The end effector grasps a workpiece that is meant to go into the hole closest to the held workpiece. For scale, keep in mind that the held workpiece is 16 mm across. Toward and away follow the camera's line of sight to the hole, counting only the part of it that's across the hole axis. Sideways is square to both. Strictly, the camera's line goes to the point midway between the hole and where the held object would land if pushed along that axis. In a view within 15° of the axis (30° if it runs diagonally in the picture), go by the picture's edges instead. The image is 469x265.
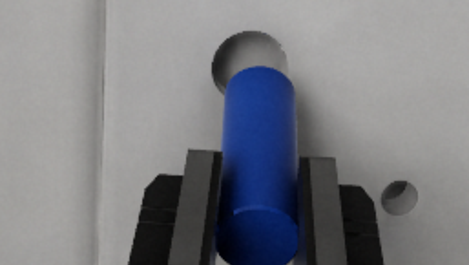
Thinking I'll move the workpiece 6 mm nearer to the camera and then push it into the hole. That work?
No. Tilt the workpiece's rear end 13 degrees to the right and 10 degrees nearer to the camera, pivoting on its leading end. Then make that move, and slide it straight in.

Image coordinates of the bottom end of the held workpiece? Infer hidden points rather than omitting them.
(260, 95)

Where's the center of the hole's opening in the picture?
(250, 68)

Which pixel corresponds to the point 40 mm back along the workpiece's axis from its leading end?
(257, 209)

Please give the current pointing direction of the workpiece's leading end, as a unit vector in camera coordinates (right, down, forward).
[0.01, -0.44, 0.90]

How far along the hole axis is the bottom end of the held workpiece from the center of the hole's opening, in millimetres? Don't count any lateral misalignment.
2 mm

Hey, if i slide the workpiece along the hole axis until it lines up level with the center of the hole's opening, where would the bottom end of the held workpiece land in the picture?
(258, 91)

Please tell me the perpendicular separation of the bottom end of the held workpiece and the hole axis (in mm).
6 mm
